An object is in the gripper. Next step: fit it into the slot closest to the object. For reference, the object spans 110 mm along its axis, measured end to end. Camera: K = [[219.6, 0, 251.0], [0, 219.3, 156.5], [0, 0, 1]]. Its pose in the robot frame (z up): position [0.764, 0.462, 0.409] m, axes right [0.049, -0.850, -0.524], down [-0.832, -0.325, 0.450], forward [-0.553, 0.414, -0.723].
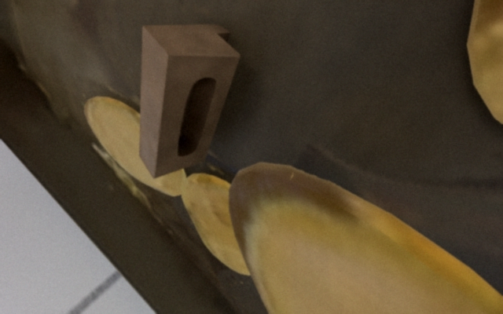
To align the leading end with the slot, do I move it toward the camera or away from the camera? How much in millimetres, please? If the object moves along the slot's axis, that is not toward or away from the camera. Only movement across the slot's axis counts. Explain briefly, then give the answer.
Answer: Leading end at (237, 176), slot at (194, 122)
Gap along the axis ≈ 33.5 mm
Pushed straight in, it lands at (188, 116)
Its miss has a component of 8.6 px toward the camera
Scale that way ≈ 1.53 px/mm
Offset = 8.6 / 1.53 = 5.6 mm
=> Away, 5.6 mm

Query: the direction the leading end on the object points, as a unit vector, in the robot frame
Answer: [0.36, 0.89, -0.29]

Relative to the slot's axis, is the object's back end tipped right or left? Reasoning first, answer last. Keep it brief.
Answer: Leading end at (237, 176)
30 mm back along its center line: (293, 251)
If it were straight, that would be at (296, 249)
The difference has a component of 3.7 px left
At about 3.34 px/mm, that's 3.7 / 3.34 = 1.1 mm
Its back end leans asin(1.1 / 30) = 2° that way, so its leading end points right
=> Left

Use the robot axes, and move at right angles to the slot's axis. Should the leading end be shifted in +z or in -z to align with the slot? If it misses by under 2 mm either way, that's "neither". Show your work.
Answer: Move right ≈ 0.1 mm, along [0.50, -0.41, -0.76]
Move away from the camera ≈ 5.6 mm, along [-0.79, 0.15, -0.60]
z: 0.1 × -0.76 + 5.6 × -0.6 = -3.4 mm
=> -z

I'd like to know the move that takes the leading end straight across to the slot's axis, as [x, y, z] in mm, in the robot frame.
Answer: [-4.4, 0.8, -3.4]

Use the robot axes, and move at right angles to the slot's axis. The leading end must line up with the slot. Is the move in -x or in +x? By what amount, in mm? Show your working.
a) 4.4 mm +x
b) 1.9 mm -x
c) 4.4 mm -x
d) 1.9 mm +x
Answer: Move right ≈ 0.1 mm, along [0.50, -0.41, -0.76]
Move away from the camera ≈ 5.6 mm, along [-0.79, 0.15, -0.60]
x: 0.1 × 0.5 + 5.6 × -0.79 = -4.4 mm
=> c

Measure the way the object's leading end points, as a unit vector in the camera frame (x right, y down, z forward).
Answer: [-0.58, -0.72, 0.38]

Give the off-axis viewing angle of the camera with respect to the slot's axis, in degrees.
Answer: 53°

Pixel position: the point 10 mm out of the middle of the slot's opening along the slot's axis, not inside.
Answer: (206, 138)

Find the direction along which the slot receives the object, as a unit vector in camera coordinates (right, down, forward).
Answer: [-0.62, -0.70, 0.36]

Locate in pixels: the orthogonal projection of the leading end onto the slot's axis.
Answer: (240, 180)

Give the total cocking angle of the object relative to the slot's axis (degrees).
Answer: 3°
